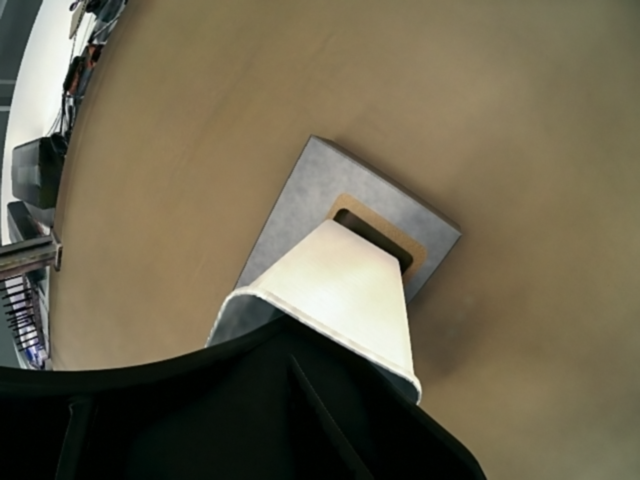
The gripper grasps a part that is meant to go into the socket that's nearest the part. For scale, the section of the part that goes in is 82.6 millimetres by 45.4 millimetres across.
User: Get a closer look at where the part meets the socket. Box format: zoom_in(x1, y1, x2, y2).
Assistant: zoom_in(210, 140, 490, 420)
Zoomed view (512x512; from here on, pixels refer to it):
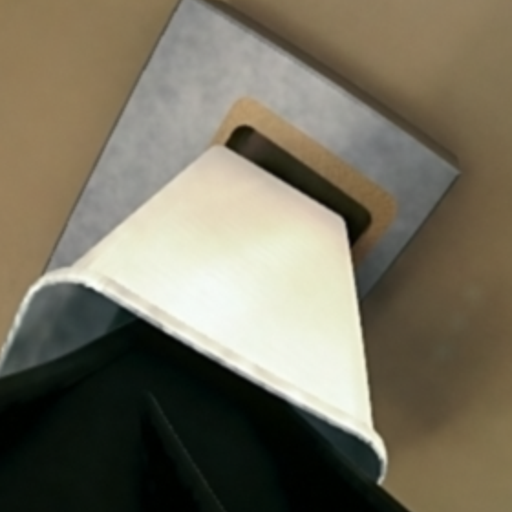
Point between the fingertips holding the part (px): [137, 399]
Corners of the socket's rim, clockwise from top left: [240, 118], [377, 216], [225, 406], [118, 321]
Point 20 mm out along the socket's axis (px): [208, 301]
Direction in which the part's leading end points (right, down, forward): [0.22, -0.29, 0.93]
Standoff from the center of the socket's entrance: 7.6 mm
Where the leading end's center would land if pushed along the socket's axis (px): [222, 280]
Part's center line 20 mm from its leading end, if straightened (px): [185, 314]

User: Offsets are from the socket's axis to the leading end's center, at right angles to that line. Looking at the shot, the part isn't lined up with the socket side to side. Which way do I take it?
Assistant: Right

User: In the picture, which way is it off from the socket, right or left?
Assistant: left

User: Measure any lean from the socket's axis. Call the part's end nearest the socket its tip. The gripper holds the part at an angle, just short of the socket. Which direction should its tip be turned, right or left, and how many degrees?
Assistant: Right, 11 degrees

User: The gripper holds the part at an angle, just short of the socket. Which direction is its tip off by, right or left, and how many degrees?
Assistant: Left, 11 degrees

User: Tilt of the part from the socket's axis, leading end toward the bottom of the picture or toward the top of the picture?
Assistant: Up

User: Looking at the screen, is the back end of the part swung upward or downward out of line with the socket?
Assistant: downward

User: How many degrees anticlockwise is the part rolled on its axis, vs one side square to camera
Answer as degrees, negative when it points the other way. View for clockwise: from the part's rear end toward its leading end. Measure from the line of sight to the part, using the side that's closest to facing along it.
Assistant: -8
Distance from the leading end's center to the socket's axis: 3.9 mm
